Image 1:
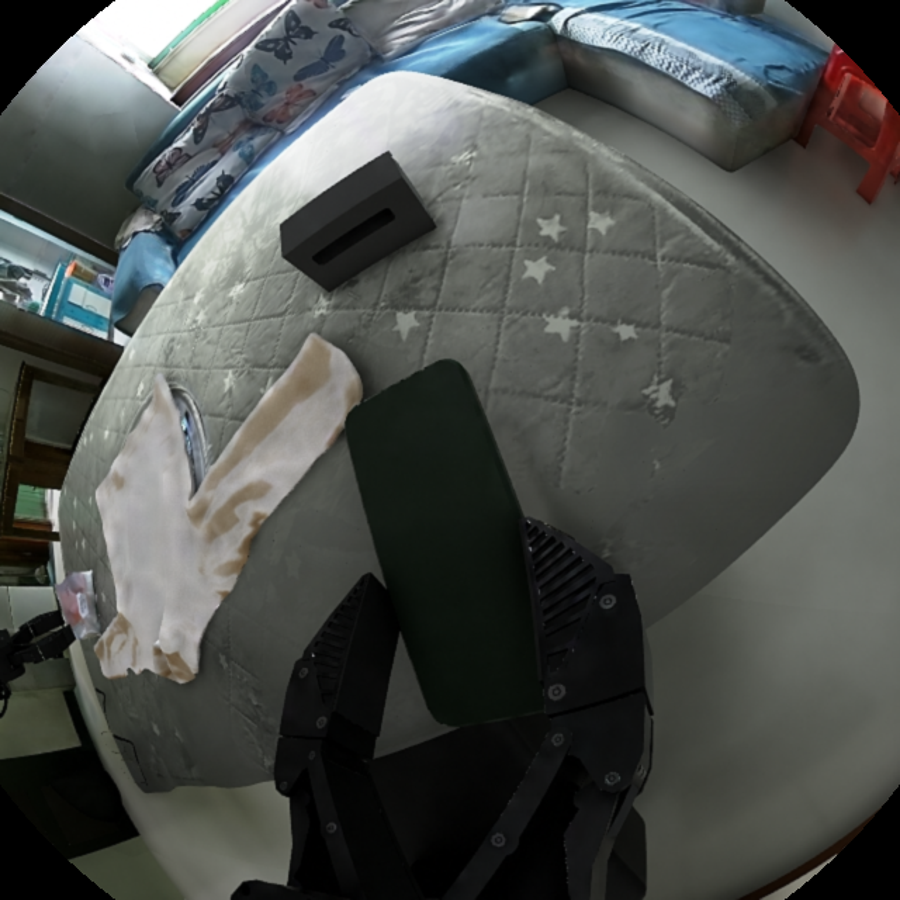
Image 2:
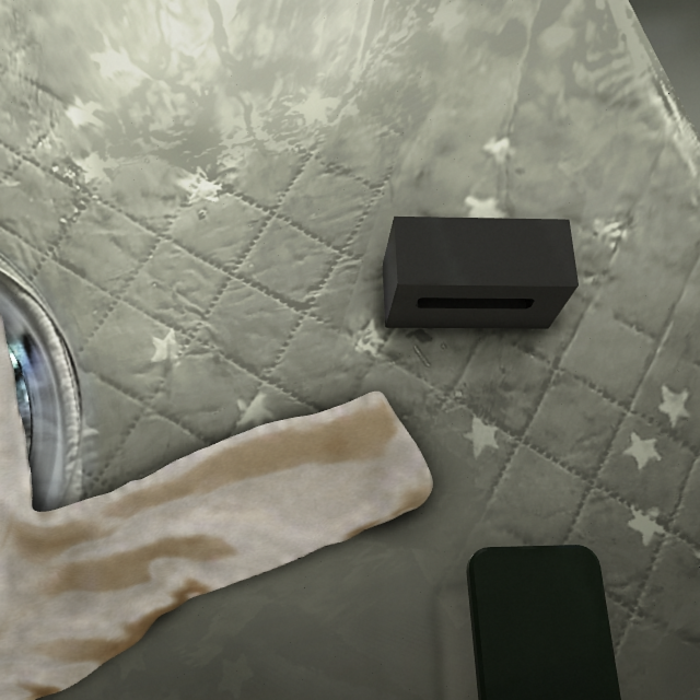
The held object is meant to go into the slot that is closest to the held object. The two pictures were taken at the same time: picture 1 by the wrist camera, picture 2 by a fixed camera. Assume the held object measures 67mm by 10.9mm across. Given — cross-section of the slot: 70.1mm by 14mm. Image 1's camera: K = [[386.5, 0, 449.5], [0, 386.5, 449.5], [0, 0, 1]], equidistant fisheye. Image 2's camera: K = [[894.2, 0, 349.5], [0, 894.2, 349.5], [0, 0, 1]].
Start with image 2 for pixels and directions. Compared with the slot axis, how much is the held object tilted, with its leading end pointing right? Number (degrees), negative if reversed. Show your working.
Leading end at x=530, y=547
50 mm back along its center line: x=543, y=650
If it were straight, that would be at x=541, y=651
The difference has a component of 1.8 px right
At about 2.1 px/mm, that's 1.8 / 2.1 = 0.9 mm
Its back end leans asin(0.9 / 50) = 1° that way, so its leading end points left
Answer: -1
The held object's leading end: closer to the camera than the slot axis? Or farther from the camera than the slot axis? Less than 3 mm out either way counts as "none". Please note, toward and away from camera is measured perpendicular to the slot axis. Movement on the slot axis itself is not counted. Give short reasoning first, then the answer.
Image 2: leading end at x=530, y=547, slot at x=474, y=303
Image 1: leading end at x=398, y=385, slot at x=352, y=237
Let g be the gap along the axis, d the offset away from image 2's camera, and s the offset to the right in image 2
s ≈ 17.1 mm
In image 2 it looks 125.5 mm out along the axis: 0.9 g + 0.43 d - 0.01 s = 125.5
In image 1 it looks 1.4 mm across the axis (right is positive): 0.61 d + 0.79 s = 1.4
Solving: g = 149.1 mm, d = -19.9 mm
Answer: closer
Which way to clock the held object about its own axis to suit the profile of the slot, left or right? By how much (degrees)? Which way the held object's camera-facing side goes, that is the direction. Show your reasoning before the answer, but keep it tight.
Across its leading end, its midline runs from x=476, y=548 to x=584, y=545
Matched to the slot, that would run from x=476, y=548 to x=584, y=545
So it's rolled about 0°
Answer: 0 deg
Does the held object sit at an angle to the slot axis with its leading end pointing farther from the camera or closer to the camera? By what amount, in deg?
farther, 1 deg
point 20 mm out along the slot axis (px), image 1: x=357, y=253
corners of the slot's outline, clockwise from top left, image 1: x=310, y=257, x=388, y=206, x=397, y=218, x=321, y=266
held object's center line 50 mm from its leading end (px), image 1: x=428, y=482
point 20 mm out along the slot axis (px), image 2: x=477, y=334
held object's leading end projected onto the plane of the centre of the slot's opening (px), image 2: x=502, y=285
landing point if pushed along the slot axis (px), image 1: x=347, y=210
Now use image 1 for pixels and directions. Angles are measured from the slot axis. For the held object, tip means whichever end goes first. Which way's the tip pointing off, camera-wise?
Away from the camera.
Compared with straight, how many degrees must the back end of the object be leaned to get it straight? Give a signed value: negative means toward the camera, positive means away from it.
+2°
